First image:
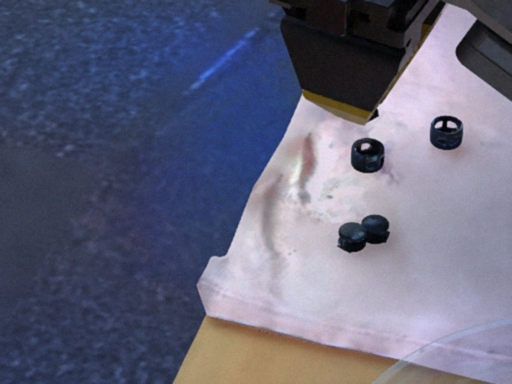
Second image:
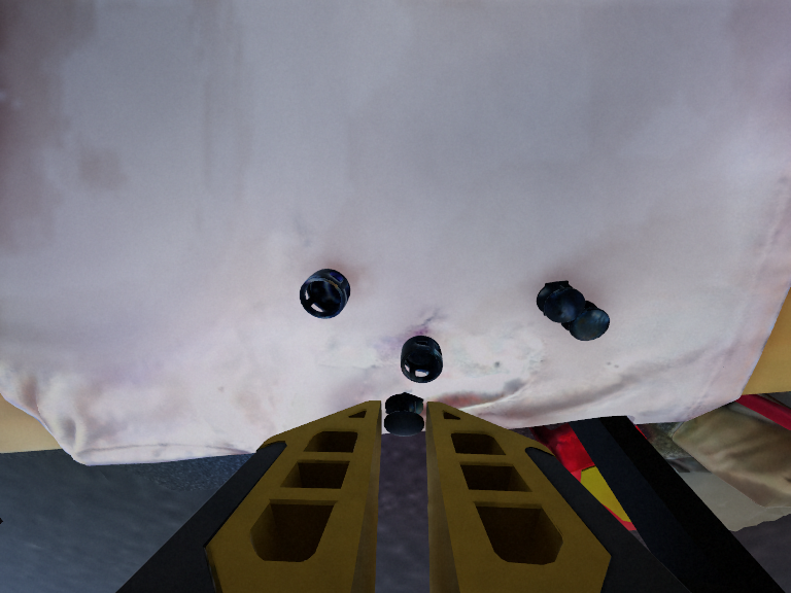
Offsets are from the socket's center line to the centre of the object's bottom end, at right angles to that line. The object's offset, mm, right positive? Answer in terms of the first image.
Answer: -2 mm
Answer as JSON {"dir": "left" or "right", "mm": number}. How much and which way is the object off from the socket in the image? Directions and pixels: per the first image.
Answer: {"dir": "left", "mm": 2}
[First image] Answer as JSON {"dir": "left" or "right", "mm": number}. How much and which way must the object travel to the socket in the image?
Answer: {"dir": "right", "mm": 2}
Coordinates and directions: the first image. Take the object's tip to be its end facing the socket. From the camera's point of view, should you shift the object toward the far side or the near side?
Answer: The near side
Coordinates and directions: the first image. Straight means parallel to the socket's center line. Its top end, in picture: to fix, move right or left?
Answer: right
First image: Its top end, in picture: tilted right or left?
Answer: left
